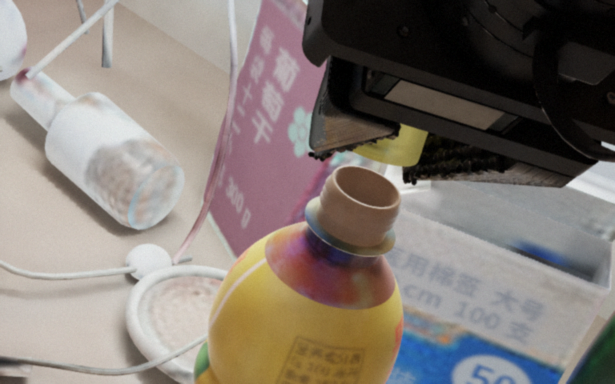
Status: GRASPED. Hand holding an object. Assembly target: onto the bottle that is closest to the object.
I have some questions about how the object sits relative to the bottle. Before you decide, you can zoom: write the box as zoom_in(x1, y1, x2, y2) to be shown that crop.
zoom_in(280, 70, 490, 280)
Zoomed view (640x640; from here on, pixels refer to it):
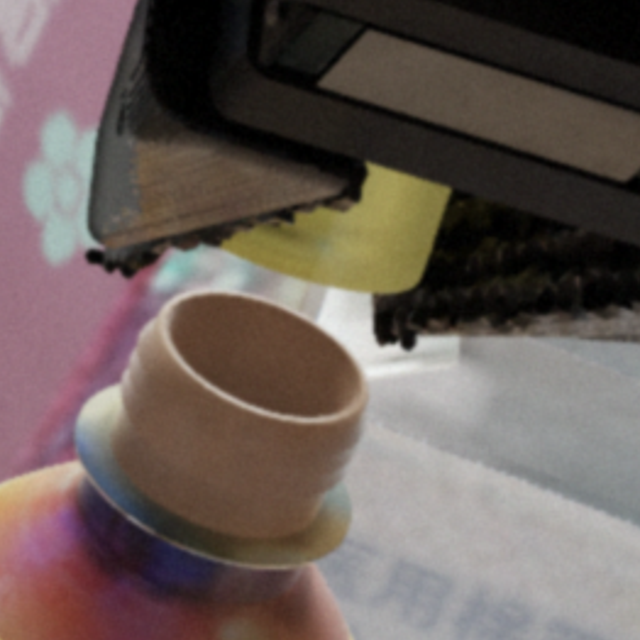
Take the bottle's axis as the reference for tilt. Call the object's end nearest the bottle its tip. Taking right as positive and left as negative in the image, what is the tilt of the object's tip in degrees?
2.7°
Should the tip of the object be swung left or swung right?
It should be swung left.
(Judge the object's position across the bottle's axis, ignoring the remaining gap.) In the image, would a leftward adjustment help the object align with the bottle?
No
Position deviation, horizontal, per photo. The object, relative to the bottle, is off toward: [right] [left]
Left
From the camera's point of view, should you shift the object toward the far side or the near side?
The far side
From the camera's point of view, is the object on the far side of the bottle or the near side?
The near side
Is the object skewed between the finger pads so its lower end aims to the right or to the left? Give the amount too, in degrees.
Can't tell exactly from this view: somewhere between 57.0 deg left and 31.0 deg right. A closer look or another angle would help.
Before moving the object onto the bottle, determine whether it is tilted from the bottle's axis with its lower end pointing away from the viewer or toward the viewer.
Toward
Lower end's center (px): [280, 230]
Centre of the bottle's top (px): [263, 356]
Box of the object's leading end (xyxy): [141, 168, 419, 295]
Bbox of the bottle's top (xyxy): [156, 289, 370, 425]
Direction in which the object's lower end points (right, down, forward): [-0.32, 0.89, 0.32]
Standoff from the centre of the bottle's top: 24.3 mm
